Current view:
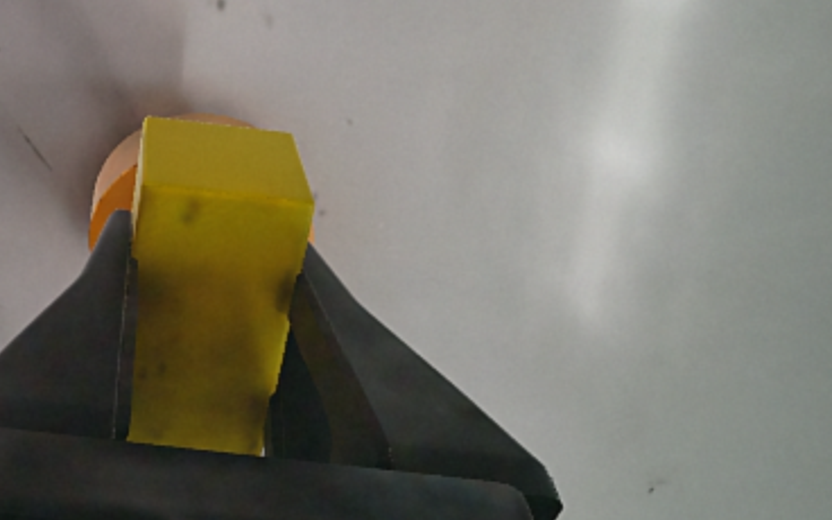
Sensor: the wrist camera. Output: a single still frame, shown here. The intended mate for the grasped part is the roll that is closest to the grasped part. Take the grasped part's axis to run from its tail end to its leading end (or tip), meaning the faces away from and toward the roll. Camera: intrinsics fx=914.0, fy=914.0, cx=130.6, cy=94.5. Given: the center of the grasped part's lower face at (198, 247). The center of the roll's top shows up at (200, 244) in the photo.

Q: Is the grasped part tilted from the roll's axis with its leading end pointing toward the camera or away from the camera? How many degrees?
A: 5° away
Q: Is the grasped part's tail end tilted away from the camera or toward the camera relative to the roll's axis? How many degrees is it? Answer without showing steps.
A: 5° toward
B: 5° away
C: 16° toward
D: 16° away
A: A
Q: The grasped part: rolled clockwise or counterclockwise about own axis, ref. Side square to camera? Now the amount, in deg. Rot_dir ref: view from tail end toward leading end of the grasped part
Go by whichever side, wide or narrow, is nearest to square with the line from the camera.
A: 12° clockwise
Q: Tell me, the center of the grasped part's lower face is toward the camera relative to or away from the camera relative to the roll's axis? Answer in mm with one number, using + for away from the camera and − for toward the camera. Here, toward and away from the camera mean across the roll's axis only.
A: -9.8
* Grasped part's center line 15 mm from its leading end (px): (201, 289)
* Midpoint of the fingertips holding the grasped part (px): (201, 246)
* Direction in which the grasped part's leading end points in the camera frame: [0.03, -0.38, 0.92]
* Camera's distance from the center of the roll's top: 21.1 cm
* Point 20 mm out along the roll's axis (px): (203, 302)
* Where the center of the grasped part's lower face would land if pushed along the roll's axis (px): (197, 208)
